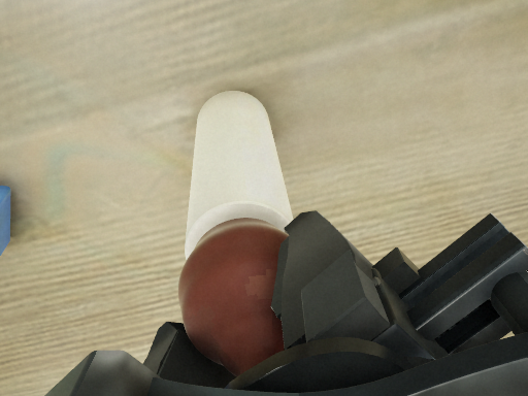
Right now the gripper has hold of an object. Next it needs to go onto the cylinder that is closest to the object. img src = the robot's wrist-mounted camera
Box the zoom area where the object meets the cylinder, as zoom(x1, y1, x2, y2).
zoom(120, 140, 350, 370)
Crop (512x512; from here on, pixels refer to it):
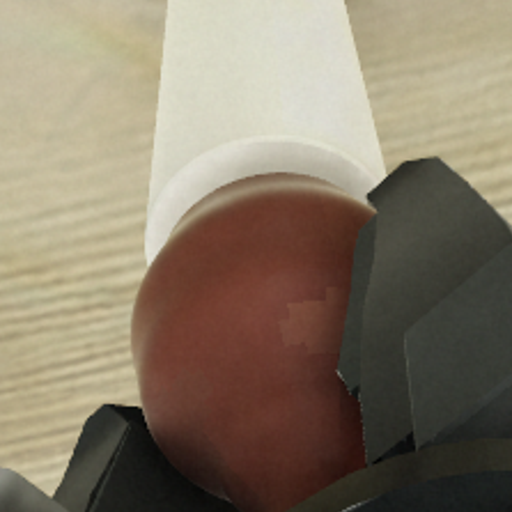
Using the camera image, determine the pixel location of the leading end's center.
(271, 266)
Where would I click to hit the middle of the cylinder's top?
(273, 250)
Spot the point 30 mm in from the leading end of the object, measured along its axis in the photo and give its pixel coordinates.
(316, 463)
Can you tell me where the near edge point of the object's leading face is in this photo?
(264, 170)
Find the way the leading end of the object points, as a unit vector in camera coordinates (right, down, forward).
[-0.17, -0.49, 0.85]
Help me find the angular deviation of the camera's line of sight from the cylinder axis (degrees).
35.6°
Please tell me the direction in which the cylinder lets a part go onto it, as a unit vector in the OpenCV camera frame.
[-0.08, -0.49, 0.87]
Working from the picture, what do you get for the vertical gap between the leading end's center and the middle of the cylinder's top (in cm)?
0.2 cm
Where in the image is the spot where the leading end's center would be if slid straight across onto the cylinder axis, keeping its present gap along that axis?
(274, 263)
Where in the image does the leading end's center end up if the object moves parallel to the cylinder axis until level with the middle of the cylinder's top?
(270, 254)
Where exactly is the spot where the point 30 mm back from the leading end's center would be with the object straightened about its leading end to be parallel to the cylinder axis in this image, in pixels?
(285, 463)
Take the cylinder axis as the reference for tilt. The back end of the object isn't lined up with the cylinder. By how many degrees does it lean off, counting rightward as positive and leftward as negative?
+5.3°
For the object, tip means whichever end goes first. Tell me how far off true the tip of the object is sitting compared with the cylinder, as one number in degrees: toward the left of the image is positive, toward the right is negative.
5.3°
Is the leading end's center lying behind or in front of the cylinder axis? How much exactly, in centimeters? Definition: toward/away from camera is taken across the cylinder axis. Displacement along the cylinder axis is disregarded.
0.0 cm
